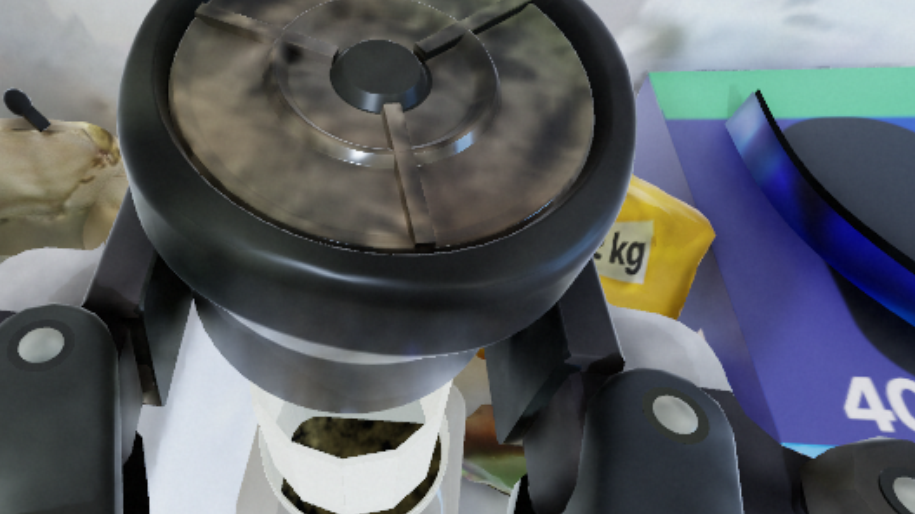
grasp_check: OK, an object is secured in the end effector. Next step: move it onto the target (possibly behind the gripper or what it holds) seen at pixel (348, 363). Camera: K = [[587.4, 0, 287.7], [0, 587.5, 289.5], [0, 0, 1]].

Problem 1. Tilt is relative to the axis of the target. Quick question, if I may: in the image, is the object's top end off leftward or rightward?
It is off 7° rightward.
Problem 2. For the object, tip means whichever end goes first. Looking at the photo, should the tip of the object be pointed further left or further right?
It should be pointed further right.
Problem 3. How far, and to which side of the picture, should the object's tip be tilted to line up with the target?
7° to the right
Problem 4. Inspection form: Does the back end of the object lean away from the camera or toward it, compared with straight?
The back end leans 6° toward the camera.
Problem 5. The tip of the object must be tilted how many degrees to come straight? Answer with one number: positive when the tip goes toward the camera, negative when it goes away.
+6°
